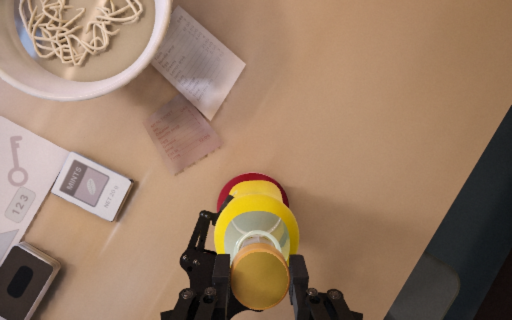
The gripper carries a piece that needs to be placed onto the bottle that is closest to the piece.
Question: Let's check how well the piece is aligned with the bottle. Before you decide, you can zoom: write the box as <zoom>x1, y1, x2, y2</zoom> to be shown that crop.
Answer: <zoom>190, 190, 320, 320</zoom>
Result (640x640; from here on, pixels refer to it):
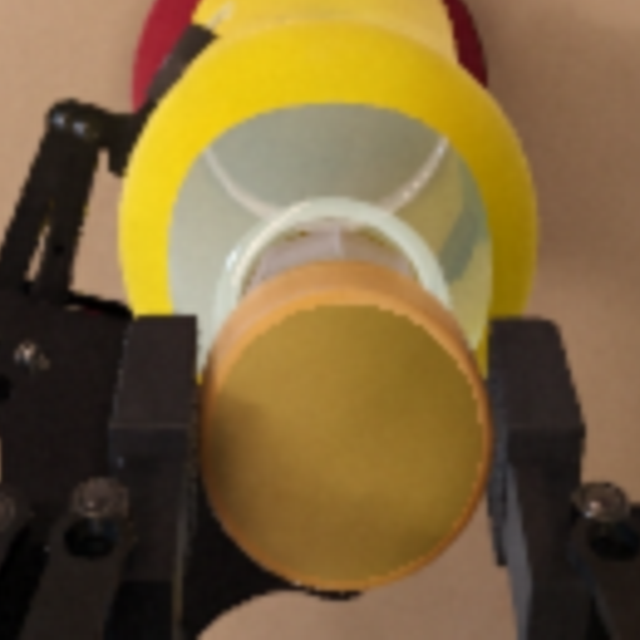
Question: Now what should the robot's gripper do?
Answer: Tilt the piece's rear end 6° away from the camera, pivoting on its leading end. Shift the piece 2.7 mm away from the camera. Then push it straight on.
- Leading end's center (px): (340, 402)
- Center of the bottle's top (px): (334, 348)
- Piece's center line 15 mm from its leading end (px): (345, 437)
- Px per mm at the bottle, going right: 7.9
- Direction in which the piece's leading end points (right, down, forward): [-0.03, 0.08, 1.00]
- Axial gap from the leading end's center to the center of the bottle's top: 27.9 mm
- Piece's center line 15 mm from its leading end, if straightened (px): (343, 453)
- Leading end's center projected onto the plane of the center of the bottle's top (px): (335, 327)
